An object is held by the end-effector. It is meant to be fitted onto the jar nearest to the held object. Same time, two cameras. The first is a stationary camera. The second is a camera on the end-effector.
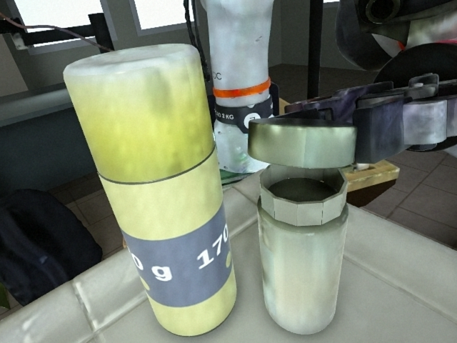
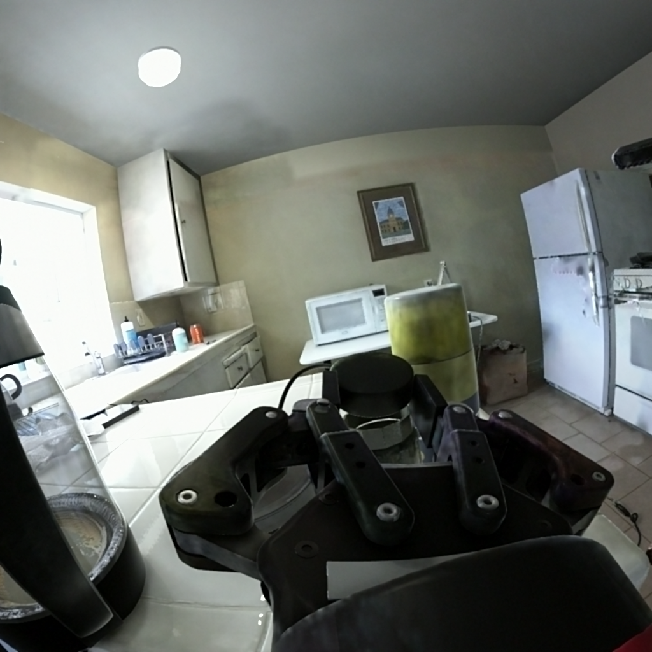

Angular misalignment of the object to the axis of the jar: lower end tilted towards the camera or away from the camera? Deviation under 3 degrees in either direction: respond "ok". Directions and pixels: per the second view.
Away

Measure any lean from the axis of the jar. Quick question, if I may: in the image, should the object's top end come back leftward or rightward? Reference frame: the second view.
It should come back 8° leftward.

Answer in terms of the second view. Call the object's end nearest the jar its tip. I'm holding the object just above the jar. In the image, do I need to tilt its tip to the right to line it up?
Yes

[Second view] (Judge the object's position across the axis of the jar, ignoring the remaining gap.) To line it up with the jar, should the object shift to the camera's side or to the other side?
the camera's side

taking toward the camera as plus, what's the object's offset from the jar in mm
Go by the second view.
-2.3 mm
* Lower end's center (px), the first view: (298, 156)
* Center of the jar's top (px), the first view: (301, 177)
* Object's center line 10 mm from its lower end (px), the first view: (300, 132)
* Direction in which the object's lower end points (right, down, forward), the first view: [-0.02, 0.97, 0.26]
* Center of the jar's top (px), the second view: (375, 414)
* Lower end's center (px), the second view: (371, 393)
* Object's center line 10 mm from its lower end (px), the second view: (371, 377)
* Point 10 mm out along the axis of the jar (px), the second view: (372, 397)
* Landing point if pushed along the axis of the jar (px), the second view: (375, 413)
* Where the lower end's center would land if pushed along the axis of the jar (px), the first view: (298, 179)

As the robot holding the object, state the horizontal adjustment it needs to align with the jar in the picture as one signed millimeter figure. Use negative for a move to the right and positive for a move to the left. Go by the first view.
-1.5 mm

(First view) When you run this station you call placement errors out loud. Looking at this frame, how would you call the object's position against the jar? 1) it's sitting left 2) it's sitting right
1

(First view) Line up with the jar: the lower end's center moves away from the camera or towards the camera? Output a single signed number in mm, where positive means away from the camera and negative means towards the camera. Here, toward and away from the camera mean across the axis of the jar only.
+1.8

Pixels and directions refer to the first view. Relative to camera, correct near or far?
Far
